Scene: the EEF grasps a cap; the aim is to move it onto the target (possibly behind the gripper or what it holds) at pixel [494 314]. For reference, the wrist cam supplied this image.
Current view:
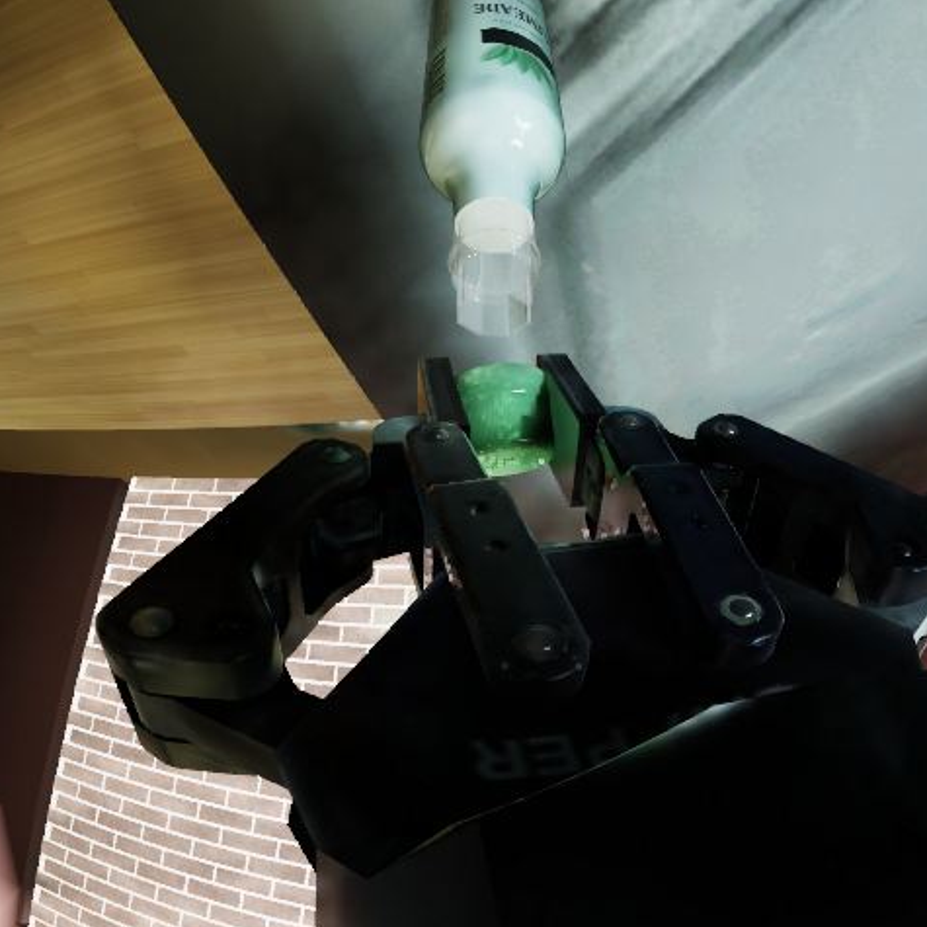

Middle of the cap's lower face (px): (494, 384)
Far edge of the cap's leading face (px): (493, 403)

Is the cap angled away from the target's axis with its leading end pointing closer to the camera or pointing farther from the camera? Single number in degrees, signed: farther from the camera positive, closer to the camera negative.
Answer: -9.2
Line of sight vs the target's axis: 52.7°
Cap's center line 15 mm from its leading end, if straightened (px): (493, 440)
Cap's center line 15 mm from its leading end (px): (502, 443)
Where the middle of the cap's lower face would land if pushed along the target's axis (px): (494, 313)
